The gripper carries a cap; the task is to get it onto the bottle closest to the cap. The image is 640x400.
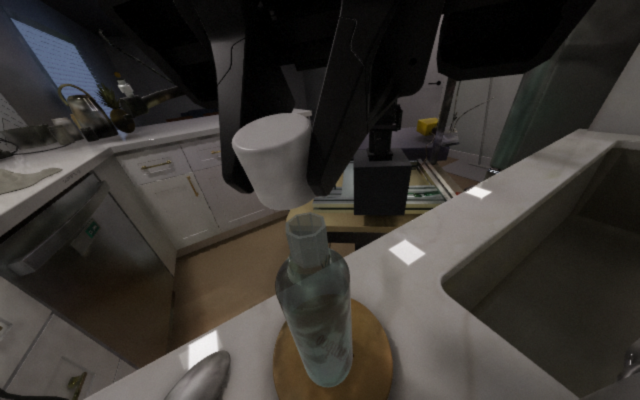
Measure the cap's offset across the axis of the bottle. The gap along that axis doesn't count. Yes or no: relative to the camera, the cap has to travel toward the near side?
No
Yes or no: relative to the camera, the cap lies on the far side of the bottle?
No
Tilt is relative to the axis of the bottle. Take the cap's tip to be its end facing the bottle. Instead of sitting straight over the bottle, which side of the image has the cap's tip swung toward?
Right
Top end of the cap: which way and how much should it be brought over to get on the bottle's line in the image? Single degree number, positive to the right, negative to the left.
6°
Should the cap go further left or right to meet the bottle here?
right
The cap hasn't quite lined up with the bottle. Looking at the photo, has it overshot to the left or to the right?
It has overshot to the left.
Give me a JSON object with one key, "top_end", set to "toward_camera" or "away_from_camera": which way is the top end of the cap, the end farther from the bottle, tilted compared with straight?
{"top_end": "toward_camera"}
